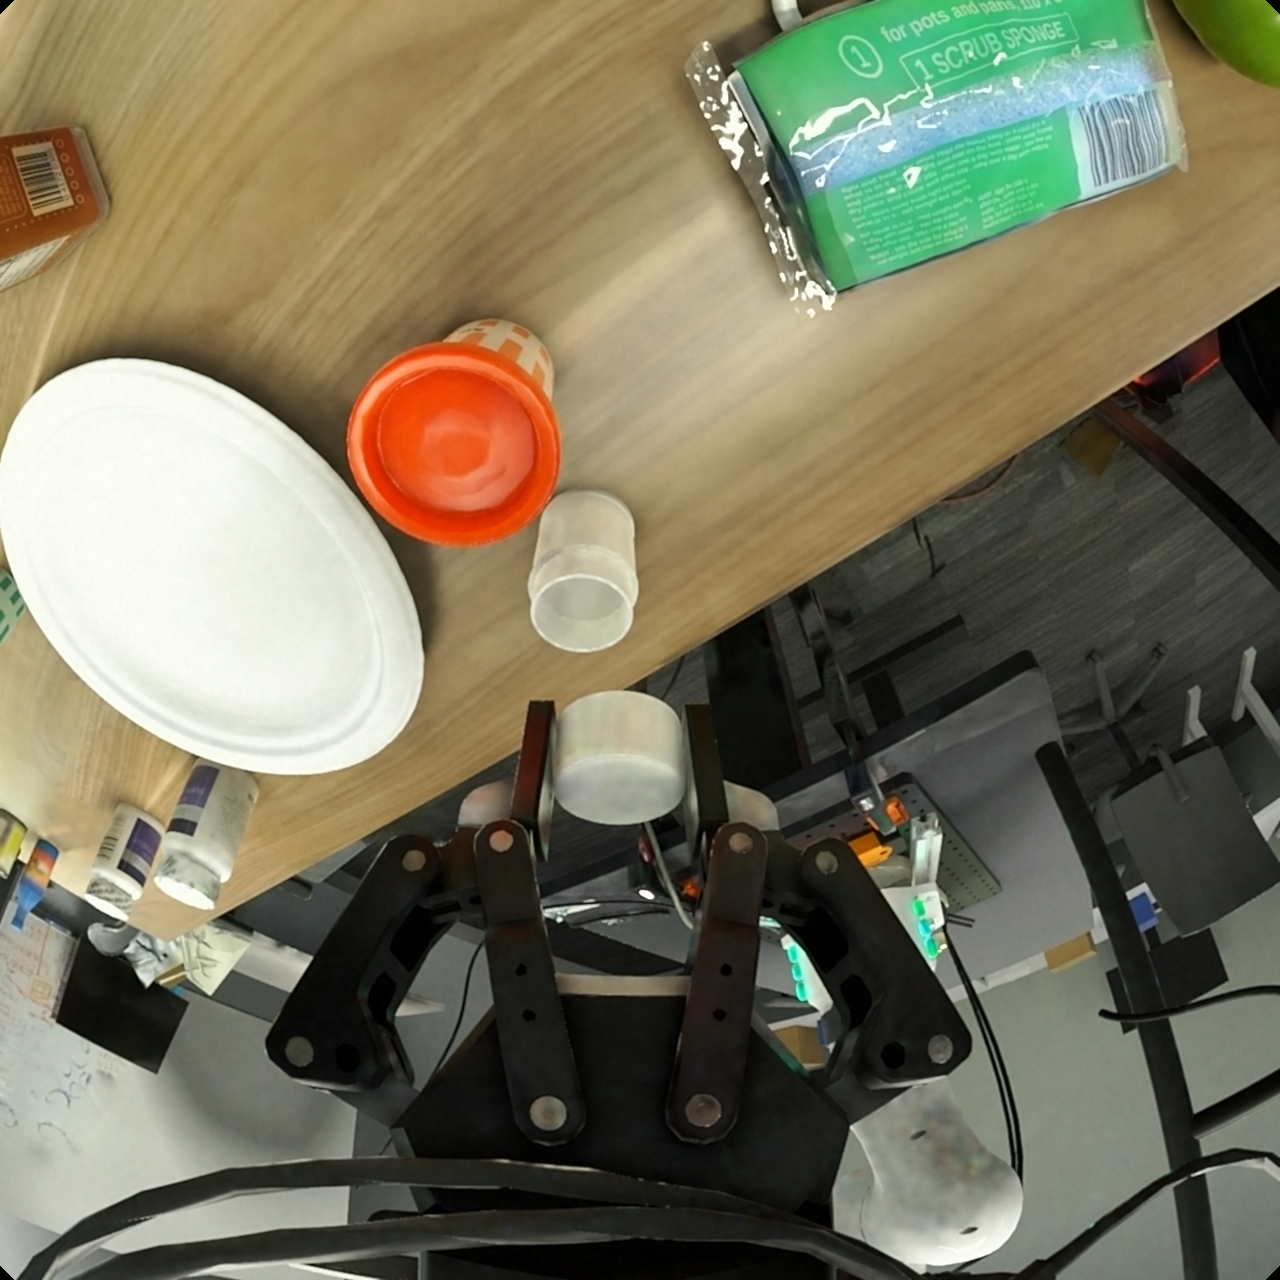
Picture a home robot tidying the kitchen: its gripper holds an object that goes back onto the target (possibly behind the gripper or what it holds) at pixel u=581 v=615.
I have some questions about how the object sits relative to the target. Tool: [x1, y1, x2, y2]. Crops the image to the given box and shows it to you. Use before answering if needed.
[540, 540, 860, 860]
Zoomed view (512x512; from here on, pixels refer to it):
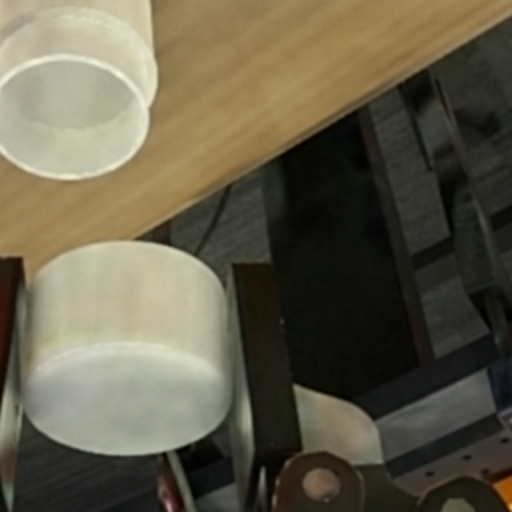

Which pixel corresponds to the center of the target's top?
[66, 121]

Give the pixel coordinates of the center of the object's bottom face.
[125, 305]

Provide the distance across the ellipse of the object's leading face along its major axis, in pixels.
199

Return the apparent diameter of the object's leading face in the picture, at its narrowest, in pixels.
121

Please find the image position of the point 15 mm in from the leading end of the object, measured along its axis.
[125, 382]

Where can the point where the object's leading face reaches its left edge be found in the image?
[25, 302]

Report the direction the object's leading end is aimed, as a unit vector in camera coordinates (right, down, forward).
[-0.03, -0.70, 0.71]

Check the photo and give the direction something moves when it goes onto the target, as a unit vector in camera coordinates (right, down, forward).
[-0.02, -0.68, 0.73]

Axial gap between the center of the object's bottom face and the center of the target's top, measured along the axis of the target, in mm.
33.2 mm

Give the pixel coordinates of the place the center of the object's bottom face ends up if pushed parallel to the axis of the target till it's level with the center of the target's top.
[125, 165]

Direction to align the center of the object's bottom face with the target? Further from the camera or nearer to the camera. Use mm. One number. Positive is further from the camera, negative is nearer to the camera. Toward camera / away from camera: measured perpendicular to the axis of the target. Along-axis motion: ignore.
-10.4

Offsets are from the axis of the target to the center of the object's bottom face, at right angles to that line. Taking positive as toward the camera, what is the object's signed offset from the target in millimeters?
-10.4 mm

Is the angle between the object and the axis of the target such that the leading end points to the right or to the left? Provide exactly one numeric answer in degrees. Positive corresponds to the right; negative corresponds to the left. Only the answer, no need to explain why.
-0.3

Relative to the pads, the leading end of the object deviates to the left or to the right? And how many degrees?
0.2° left

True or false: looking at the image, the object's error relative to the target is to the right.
True

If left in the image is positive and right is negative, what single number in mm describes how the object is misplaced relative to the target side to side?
-11.2 mm

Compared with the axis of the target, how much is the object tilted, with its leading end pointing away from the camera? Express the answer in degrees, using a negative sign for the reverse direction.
-1.4
